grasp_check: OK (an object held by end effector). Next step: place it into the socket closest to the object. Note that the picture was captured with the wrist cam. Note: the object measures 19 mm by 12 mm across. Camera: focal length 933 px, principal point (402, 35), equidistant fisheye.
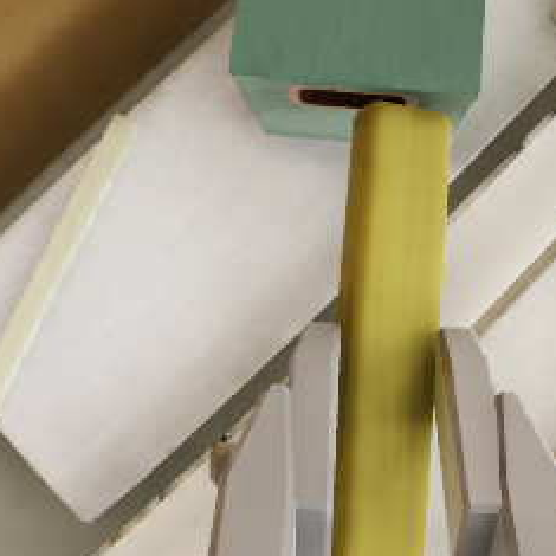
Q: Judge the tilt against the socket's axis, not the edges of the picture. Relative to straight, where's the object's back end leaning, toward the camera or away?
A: It's leaning toward the camera.

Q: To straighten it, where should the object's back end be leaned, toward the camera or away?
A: It should be leaned away from the camera.

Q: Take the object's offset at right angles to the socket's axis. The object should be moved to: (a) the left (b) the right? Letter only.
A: a
